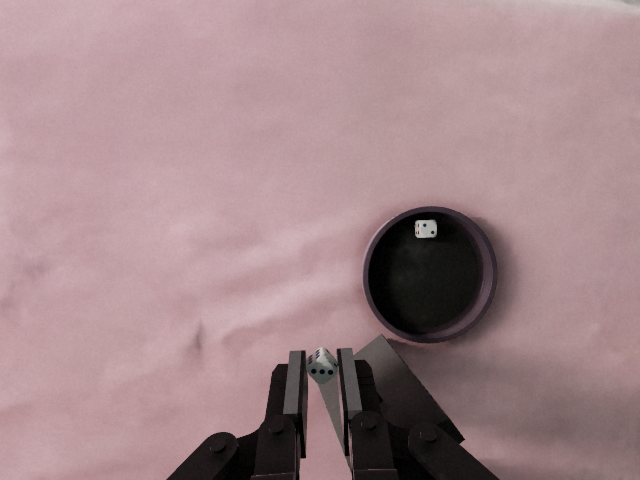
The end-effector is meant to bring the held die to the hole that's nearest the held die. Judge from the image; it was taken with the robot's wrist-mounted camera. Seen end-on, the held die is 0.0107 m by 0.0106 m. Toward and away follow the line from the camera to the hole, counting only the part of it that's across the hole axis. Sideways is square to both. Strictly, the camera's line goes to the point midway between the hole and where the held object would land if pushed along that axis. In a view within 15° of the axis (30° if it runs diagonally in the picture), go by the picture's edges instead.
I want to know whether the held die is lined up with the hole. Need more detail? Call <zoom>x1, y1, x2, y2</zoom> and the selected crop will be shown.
<zoom>290, 330, 430, 470</zoom>
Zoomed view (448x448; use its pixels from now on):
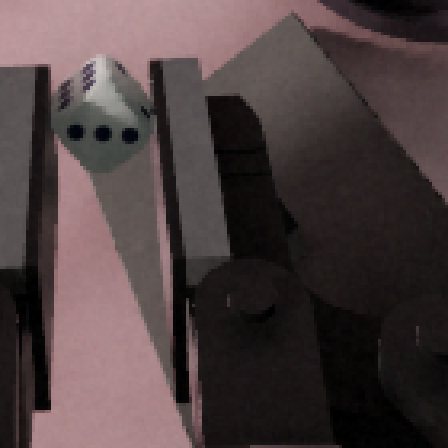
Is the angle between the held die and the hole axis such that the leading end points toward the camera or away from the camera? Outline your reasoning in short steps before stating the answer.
If it were straight, the held die would be seen about 55° from end-on
It's seen about 67° from end-on
Its back end leans 67 - 55 = 12° away from the camera, so its leading end points toward the camera
Answer: Toward
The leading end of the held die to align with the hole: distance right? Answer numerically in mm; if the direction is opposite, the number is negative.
4.7
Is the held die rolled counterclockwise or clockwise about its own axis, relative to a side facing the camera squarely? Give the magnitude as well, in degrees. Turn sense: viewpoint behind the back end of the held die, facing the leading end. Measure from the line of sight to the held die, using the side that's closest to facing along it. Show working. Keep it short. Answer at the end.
Across its leading end, its midline runs from x=96, y=164 to x=157, y=118
Square to the camera, that would run from x=98, y=170 to x=155, y=113
So it's rolled about 18° clockwise
Answer: Clockwise, 18°
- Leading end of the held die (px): x=127, y=141
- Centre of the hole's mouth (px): x=262, y=248
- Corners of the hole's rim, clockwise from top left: x=215, y=247, x=280, y=197, x=312, y=249, x=243, y=303
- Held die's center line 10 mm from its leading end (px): x=80, y=89
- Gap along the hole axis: 29.8 mm
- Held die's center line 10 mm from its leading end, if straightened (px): x=85, y=93
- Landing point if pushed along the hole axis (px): x=241, y=275
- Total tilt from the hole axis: 11°
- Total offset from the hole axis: 4.8 mm
